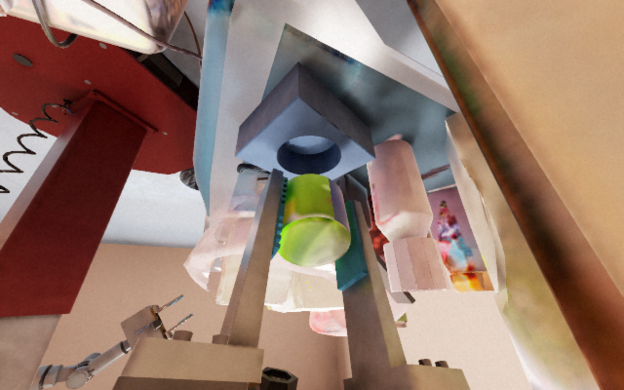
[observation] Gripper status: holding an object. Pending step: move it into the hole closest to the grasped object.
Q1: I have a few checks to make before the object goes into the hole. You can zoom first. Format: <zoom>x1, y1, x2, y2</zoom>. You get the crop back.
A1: <zoom>230, 90, 420, 280</zoom>
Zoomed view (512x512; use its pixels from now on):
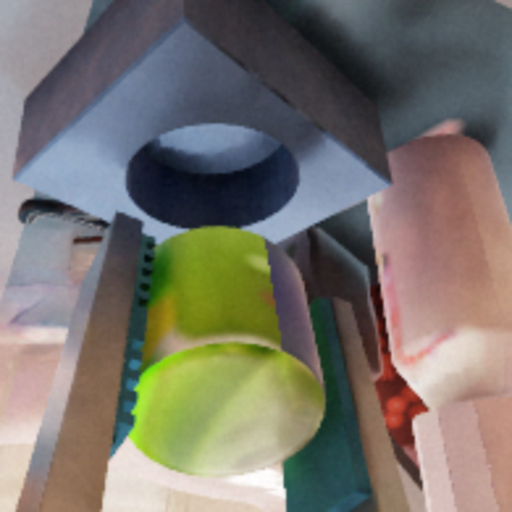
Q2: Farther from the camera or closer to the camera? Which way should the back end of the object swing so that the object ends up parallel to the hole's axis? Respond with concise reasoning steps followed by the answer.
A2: If it were straight, the object would be seen about 65° from end-on
It's seen about 38° from end-on
Its back end leans 65 - 38 = 27° closer to the camera, so its leading end points farther from the camera
Answer: farther
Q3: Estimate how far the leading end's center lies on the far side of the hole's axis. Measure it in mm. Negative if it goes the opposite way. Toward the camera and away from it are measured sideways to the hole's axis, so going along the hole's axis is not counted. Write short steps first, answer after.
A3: Leading end at (214, 301), hole at (212, 185)
Gap along the axis ≈ 31.9 mm
Pushed straight in, it lands at (211, 187)
Its miss has a component of 2.4 px farther from the camera
Scale that way ≈ 2.39 px/mm
Offset = 2.4 / 2.39 = 1.0 mm
Answer: 1.0
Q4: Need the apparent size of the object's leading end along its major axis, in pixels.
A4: 179 px
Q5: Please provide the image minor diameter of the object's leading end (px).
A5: 140 px
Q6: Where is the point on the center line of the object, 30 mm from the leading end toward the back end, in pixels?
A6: (223, 401)
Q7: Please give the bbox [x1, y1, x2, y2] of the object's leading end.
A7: [124, 224, 302, 365]
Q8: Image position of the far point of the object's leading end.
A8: (218, 365)
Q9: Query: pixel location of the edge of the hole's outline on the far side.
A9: (213, 231)
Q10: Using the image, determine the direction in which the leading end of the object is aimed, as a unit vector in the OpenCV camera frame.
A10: [-0.06, -0.59, 0.80]
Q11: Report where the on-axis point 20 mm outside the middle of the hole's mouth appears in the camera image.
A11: (214, 254)
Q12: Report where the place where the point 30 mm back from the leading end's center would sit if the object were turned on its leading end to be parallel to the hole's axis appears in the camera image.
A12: (218, 435)
